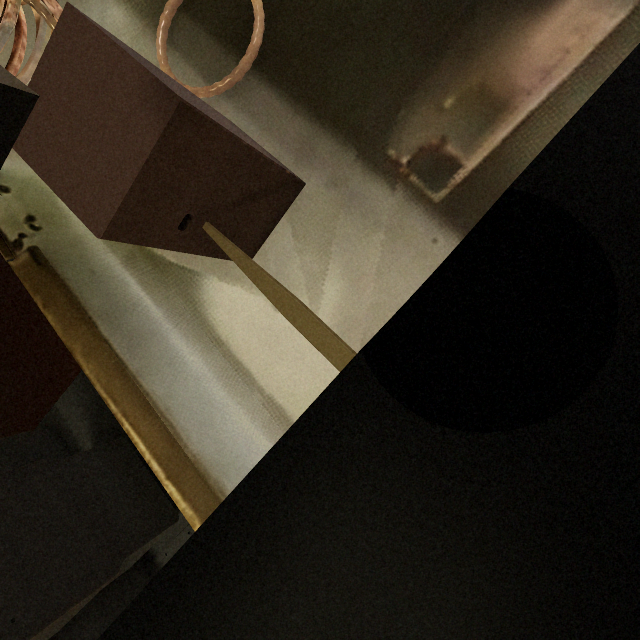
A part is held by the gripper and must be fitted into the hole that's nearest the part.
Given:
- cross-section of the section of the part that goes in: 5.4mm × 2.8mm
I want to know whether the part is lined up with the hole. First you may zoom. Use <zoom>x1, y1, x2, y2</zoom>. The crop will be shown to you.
<zoom>160, 180, 280, 300</zoom>
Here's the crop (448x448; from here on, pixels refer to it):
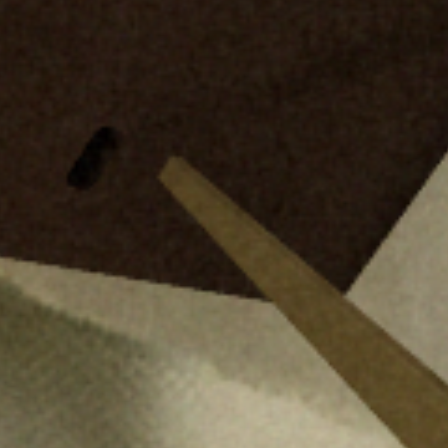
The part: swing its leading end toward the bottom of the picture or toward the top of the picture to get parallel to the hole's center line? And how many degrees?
0°
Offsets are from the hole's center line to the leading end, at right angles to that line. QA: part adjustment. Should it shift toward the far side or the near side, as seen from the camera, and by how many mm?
Near side, 3.0 mm
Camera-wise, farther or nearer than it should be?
Farther
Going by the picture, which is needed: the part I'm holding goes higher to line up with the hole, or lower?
lower
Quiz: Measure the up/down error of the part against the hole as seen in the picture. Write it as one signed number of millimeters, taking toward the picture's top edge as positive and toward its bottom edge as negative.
+3.9 mm
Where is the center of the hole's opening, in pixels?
x=95, y=158
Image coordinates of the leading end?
x=170, y=168
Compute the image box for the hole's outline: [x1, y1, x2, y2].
[66, 127, 123, 189]
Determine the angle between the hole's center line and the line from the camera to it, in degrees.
54°
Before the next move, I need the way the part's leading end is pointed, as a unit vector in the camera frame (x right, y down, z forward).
[-0.71, -0.67, 0.23]
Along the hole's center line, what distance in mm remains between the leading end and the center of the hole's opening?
4.0 mm
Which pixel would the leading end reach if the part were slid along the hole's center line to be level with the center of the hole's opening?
x=141, y=141
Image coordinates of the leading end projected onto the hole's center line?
x=124, y=186
